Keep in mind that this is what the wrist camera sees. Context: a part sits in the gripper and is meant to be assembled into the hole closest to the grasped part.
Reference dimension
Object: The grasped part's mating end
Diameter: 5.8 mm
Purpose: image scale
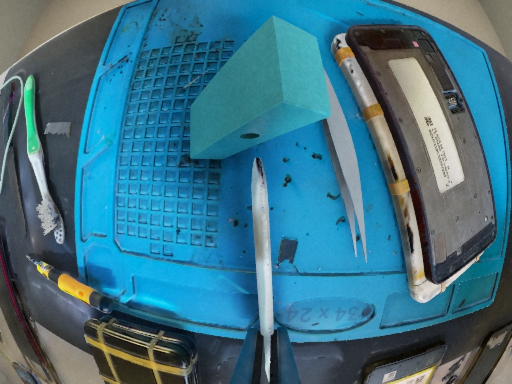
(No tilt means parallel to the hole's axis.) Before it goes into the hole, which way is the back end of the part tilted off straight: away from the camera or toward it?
The back end is tilted 7° away from the camera.
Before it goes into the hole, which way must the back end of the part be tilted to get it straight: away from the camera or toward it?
The back end must be tilted 7° toward the camera.
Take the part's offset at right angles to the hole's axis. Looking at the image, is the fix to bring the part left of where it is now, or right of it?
The fix is to bring it left.
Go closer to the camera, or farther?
Closer.
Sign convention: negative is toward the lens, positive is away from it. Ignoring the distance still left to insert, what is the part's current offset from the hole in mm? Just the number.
9
